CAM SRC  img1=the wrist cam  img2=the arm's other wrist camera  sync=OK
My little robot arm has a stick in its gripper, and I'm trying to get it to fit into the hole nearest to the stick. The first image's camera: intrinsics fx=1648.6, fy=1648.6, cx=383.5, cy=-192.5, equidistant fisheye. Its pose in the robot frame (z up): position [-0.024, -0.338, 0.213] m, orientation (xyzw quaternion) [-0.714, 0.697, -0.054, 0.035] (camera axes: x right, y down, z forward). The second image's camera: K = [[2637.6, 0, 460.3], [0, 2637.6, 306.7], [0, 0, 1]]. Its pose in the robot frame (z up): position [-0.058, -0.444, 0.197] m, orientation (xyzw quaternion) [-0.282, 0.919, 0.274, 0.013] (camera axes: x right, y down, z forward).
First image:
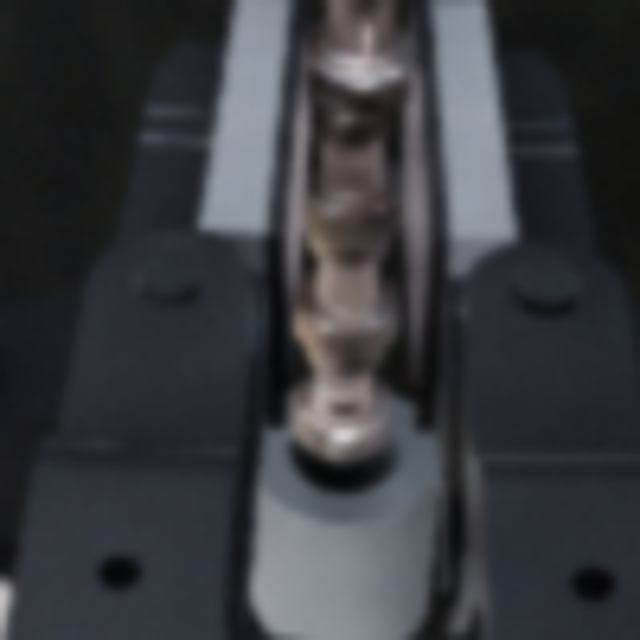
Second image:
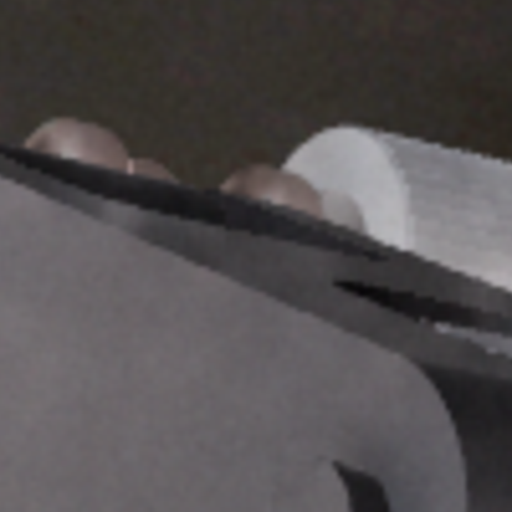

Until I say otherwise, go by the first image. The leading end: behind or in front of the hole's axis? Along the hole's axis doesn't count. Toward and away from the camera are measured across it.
behind
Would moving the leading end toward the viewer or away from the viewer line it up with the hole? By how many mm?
toward, 1.7 mm
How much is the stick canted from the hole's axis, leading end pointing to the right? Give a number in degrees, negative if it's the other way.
0
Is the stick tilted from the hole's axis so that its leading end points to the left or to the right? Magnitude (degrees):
0°
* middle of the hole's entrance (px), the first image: [344, 451]
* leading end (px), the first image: [342, 430]
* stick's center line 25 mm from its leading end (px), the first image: [347, 268]
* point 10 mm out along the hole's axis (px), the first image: [346, 392]
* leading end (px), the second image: [291, 251]
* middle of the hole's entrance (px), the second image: [320, 268]
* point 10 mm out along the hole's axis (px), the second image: [205, 245]
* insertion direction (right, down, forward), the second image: [0.80, 0.16, 0.58]
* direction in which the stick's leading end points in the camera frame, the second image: [0.80, 0.17, 0.57]
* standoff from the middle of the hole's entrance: 1.8 mm
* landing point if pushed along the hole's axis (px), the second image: [311, 255]
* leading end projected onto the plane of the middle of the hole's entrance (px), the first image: [341, 440]
